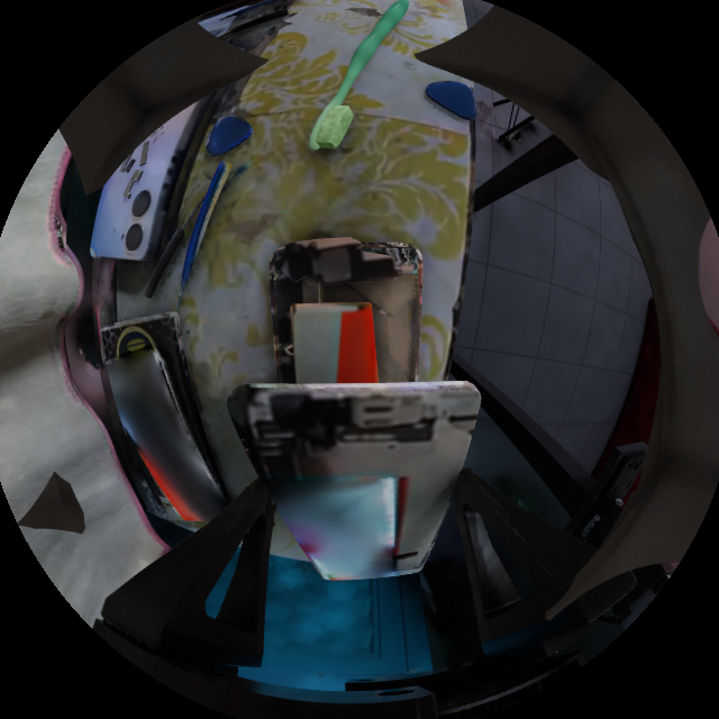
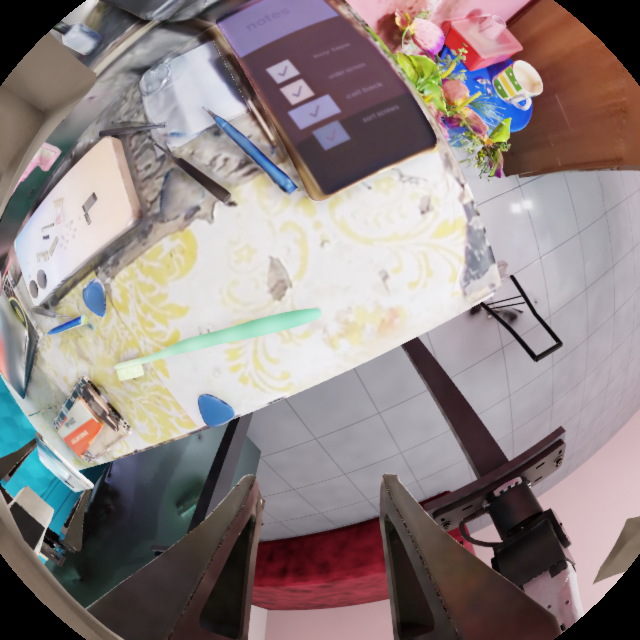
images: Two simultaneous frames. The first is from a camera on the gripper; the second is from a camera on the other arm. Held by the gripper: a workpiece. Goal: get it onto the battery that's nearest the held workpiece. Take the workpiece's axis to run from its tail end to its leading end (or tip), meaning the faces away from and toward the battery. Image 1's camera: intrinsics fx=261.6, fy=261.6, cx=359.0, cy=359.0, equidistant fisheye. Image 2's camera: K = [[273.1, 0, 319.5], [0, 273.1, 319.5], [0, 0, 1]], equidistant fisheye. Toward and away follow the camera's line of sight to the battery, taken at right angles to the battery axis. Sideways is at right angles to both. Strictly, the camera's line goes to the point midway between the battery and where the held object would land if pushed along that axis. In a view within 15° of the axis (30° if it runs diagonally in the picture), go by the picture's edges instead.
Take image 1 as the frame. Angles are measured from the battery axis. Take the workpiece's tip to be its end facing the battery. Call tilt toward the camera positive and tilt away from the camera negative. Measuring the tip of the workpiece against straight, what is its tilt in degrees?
+8.0°
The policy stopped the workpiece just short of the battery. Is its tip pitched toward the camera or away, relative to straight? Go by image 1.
Its tip is pitched toward the camera.
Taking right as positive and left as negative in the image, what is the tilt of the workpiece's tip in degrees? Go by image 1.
-4.1°
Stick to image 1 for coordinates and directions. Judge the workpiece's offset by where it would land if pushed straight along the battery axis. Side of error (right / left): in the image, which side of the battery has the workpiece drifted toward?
Right
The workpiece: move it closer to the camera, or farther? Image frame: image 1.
Closer
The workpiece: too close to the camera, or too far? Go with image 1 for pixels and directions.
Too far
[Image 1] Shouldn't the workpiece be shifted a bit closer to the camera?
Yes
